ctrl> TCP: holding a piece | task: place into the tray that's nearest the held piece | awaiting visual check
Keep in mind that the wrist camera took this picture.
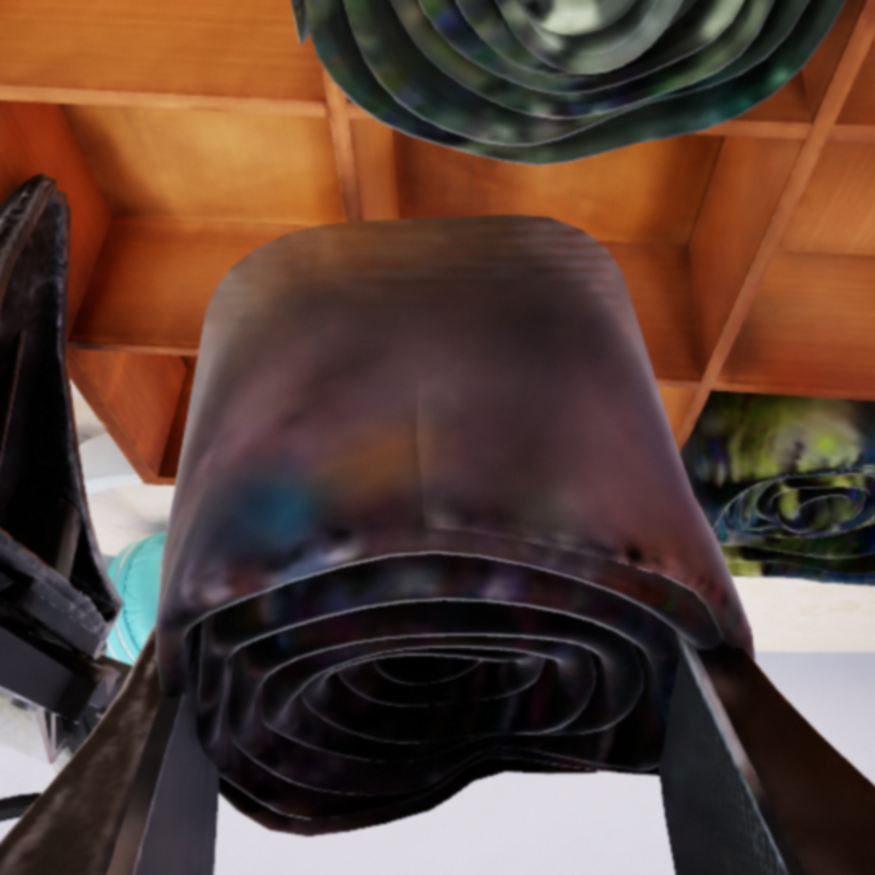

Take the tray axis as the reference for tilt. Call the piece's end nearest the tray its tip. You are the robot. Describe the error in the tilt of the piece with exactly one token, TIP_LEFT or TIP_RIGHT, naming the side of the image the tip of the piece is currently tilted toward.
TIP_LEFT

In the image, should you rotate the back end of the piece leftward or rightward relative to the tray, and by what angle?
Leftward, 8°

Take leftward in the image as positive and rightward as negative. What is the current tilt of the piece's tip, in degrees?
8°

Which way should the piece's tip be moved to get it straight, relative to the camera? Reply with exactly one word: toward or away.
toward

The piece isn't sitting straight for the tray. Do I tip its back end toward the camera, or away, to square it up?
Away

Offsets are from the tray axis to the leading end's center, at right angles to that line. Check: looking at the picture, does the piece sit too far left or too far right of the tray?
Too far left

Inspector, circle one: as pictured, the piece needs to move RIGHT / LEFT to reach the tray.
Right

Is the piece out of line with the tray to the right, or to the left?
left
